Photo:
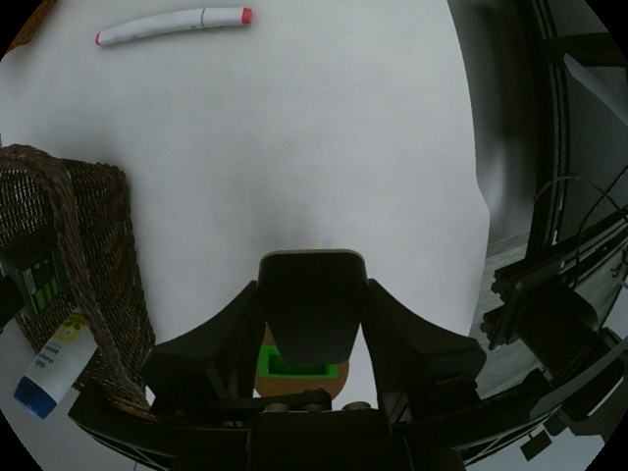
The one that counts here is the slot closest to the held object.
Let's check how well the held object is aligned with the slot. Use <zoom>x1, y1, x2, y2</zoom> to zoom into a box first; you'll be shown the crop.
<zoom>230, 230, 400, 400</zoom>
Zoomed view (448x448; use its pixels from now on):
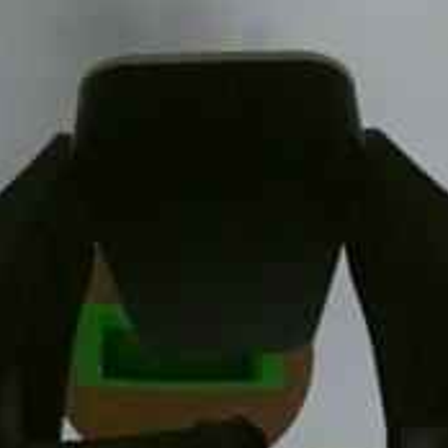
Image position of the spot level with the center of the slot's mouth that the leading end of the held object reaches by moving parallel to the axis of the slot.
(215, 349)
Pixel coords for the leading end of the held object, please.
(225, 329)
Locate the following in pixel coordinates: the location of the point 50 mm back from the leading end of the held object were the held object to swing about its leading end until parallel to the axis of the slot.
(251, 275)
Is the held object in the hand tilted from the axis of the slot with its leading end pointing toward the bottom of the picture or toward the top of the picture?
Down
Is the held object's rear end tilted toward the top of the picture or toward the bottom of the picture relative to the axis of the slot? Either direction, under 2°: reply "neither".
Up
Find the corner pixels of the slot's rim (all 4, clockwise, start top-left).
(99, 312), (260, 316), (264, 380), (96, 378)
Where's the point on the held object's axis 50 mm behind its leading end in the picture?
(222, 257)
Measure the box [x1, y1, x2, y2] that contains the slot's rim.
[96, 312, 264, 380]
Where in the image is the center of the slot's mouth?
(181, 348)
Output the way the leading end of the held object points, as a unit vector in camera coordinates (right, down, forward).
[0.02, 0.74, 0.67]
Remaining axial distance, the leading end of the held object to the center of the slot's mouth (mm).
Unclear from nearly end-on: about 18 to 42 mm. A side view would help.
